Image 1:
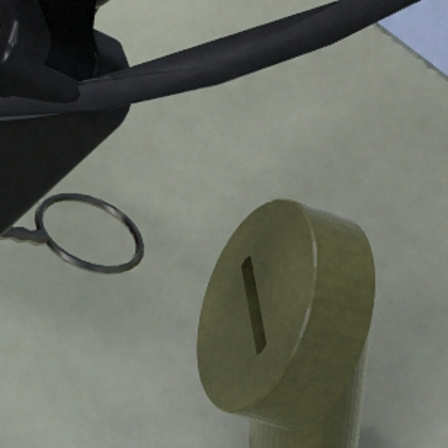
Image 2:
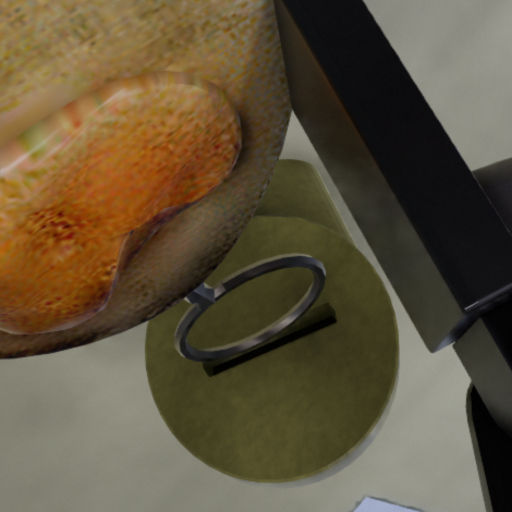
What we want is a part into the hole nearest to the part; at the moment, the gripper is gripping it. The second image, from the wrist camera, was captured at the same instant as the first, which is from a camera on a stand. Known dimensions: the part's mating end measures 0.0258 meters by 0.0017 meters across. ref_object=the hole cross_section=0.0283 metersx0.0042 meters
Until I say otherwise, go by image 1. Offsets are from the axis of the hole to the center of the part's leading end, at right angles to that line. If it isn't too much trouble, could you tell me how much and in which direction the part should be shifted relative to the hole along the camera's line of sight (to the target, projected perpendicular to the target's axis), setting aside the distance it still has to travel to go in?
4 mm away from the camera

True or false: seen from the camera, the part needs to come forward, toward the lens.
False

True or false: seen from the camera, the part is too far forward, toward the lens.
True

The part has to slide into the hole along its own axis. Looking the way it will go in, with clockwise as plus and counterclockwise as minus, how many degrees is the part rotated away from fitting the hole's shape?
-6°

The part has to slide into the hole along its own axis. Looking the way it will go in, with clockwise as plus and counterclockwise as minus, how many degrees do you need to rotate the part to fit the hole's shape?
+6°

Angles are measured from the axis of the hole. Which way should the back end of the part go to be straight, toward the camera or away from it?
Toward the camera, by 5°.

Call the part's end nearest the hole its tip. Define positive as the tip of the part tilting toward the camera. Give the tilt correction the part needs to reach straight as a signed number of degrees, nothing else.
-5

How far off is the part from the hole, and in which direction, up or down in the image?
6 mm up

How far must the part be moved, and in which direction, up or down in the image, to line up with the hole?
6 mm down

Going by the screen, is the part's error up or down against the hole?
The error is up on the screen.

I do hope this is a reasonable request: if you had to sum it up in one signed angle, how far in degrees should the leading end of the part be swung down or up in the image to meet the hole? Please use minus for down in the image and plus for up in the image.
-7°
